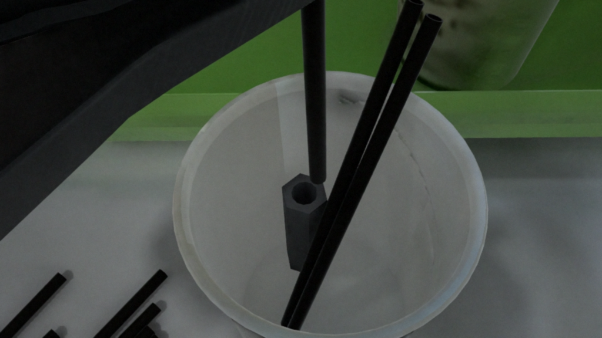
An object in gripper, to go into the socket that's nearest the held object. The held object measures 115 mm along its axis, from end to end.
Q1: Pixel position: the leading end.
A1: (318, 177)
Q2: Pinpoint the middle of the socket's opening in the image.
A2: (304, 193)
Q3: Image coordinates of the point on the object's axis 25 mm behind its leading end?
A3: (316, 120)
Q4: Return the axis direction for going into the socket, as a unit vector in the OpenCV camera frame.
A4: [0.01, 0.52, 0.86]
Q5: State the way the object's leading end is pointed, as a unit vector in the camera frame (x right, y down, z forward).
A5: [0.04, 0.51, 0.86]
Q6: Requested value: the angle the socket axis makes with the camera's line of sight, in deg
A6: 29
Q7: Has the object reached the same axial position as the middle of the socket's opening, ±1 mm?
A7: No
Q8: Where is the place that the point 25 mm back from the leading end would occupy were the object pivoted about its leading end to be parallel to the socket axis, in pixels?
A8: (319, 119)
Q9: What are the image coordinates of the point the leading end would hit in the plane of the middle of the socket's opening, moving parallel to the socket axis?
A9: (317, 214)
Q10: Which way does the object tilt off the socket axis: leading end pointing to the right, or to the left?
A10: Right
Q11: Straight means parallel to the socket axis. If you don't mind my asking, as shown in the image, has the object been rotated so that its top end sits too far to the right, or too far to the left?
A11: Its top end sits 2° too far to the left.
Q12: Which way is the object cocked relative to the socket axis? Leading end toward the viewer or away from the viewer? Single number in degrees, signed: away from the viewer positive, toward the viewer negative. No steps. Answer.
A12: 1
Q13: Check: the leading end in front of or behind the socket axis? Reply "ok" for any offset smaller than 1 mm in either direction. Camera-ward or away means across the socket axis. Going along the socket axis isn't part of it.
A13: In front
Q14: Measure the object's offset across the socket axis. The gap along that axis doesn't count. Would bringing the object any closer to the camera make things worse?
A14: Yes
